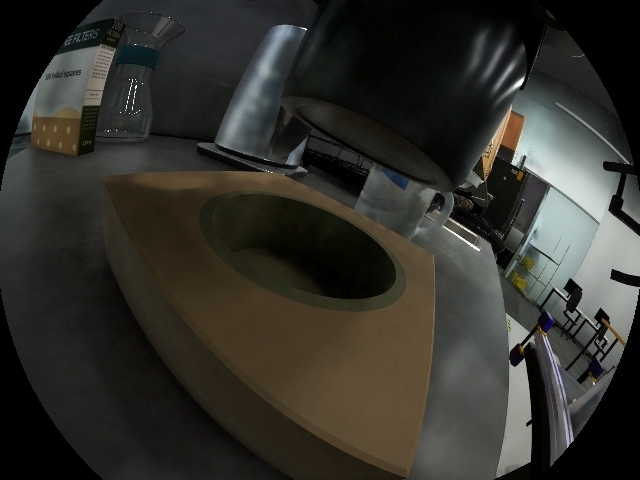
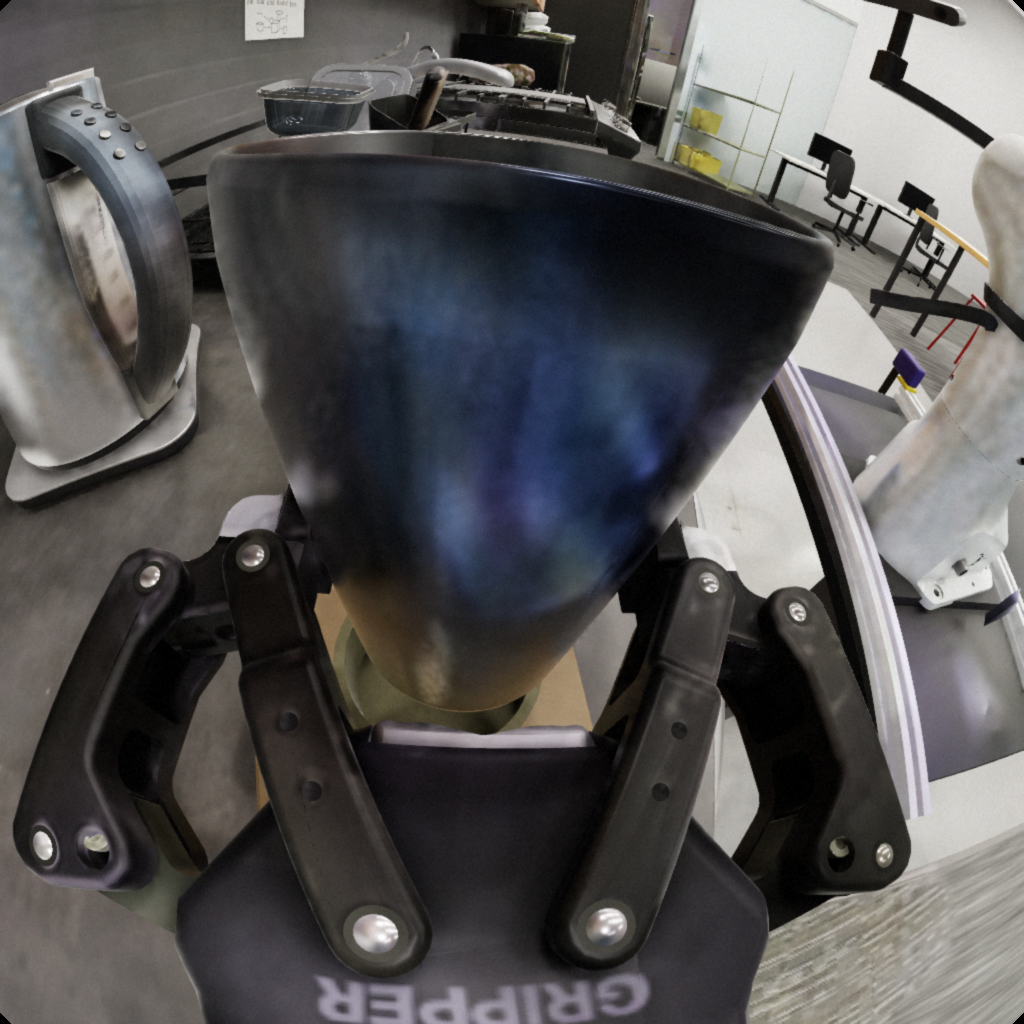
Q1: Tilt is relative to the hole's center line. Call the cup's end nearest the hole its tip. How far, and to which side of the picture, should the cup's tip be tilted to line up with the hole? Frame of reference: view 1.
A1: 5° to the right
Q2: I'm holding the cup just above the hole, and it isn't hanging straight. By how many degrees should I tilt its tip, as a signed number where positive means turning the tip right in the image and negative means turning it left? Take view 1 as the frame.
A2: 5°
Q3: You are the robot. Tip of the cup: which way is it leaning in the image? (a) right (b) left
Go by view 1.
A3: b
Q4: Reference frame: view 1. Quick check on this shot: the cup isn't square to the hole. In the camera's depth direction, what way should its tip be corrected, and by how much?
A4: Away from the camera, 6°
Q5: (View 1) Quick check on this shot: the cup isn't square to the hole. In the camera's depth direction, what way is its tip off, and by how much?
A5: Toward the camera, 6°
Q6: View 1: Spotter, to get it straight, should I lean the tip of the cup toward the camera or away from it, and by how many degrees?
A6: Away from the camera, 6°
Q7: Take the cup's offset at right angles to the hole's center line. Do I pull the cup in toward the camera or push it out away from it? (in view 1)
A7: Push it out away from the camera, 5 mm.
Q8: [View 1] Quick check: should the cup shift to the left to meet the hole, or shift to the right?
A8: It should shift to the left.
